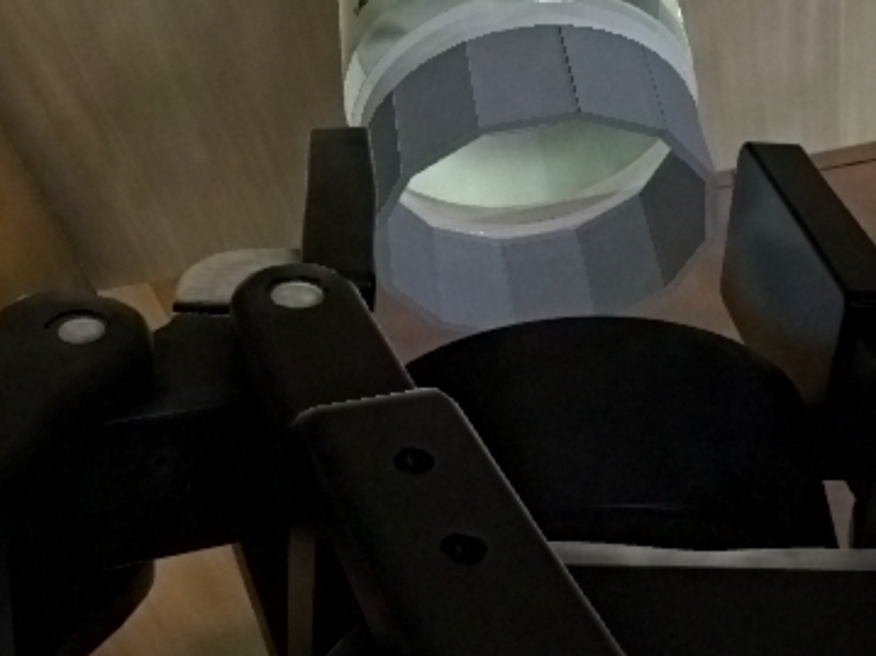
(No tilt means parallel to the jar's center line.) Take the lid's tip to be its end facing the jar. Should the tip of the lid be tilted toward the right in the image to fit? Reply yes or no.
no

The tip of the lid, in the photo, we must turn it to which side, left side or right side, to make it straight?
left

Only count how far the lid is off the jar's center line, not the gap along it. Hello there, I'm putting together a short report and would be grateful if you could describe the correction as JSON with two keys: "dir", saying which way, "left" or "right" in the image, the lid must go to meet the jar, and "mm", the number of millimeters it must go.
{"dir": "right", "mm": 1.7}

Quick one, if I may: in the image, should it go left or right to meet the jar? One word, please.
right

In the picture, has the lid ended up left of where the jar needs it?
Yes
